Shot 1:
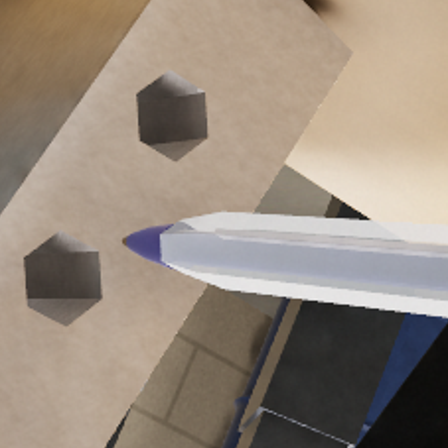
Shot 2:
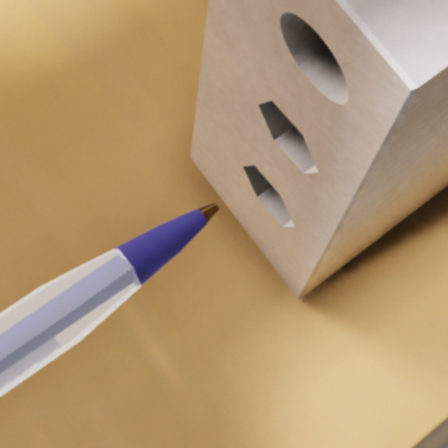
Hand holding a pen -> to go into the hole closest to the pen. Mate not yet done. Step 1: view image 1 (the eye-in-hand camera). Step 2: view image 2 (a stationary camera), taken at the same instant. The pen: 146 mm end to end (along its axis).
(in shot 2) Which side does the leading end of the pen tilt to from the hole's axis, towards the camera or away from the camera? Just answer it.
Away
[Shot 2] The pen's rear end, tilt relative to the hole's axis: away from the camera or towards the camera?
Towards
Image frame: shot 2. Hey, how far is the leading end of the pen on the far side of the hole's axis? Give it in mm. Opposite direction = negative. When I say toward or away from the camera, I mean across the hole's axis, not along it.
+4.5
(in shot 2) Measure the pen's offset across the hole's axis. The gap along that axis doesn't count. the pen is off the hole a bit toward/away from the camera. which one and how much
away, 4.5 mm
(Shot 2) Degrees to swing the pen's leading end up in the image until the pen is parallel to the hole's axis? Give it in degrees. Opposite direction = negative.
+1
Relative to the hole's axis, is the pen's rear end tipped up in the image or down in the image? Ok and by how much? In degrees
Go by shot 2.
Up, 1°
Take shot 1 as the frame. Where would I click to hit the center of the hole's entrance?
[63, 278]
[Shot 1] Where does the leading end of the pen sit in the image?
[124, 241]
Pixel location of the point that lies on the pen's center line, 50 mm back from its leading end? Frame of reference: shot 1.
[379, 265]
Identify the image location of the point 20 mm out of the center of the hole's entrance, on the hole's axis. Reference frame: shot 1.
[151, 277]
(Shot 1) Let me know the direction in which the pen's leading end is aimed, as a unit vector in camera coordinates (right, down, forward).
[-0.59, -0.06, 0.81]
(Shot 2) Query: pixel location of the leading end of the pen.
[217, 205]
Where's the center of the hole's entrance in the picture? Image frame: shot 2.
[287, 137]
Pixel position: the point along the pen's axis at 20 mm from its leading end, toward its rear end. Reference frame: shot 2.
[75, 302]
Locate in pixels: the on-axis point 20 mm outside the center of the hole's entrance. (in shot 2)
[149, 236]
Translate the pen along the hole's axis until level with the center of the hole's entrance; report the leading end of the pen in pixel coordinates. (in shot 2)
[287, 155]
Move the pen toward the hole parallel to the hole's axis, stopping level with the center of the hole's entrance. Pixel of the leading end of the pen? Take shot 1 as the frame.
[79, 243]
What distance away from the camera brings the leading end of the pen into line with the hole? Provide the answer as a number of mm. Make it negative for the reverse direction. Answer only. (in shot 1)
-2.3
